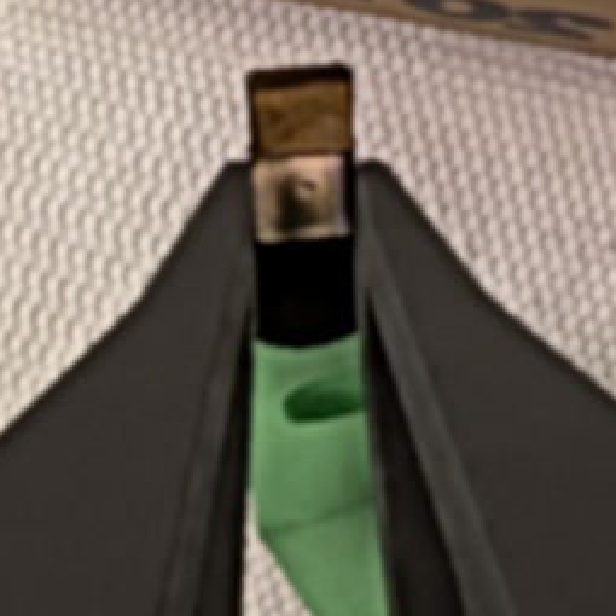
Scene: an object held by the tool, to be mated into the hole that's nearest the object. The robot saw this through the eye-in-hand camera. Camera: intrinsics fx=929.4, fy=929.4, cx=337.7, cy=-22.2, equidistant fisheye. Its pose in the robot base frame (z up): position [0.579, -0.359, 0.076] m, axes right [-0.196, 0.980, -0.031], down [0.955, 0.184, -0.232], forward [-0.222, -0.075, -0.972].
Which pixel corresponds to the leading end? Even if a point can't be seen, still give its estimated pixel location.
[309, 341]
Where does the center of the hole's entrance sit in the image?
[366, 387]
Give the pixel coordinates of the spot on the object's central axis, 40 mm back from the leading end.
[299, 76]
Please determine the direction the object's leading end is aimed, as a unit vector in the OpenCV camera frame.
[0.01, 0.92, 0.39]
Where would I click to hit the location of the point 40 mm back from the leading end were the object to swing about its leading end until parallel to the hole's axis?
[206, 85]
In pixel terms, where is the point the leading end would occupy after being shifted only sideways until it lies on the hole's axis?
[354, 357]
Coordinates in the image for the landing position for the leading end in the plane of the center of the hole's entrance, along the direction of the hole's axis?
[322, 370]
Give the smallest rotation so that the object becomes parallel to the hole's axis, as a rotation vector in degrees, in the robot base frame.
[9, 1, 12]
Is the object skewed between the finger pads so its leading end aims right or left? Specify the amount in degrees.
Right, 2 degrees
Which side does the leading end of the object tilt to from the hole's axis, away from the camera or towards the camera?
Away
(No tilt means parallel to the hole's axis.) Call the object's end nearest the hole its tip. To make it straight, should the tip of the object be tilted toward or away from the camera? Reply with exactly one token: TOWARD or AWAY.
TOWARD
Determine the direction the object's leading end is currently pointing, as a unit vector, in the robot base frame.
[0.79, 0.15, -0.59]
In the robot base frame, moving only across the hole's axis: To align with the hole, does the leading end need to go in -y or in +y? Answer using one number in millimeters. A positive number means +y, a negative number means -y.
+6
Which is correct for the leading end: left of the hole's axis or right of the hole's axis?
Left
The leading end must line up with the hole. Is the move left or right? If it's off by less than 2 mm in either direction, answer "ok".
Right
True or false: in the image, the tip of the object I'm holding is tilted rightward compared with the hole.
False
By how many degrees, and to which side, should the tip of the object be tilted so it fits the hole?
14° to the right
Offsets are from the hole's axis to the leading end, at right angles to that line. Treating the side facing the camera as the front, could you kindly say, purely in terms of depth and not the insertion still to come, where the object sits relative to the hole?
Behind it
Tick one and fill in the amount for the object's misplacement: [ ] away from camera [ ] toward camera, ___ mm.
Away from camera, 6 mm
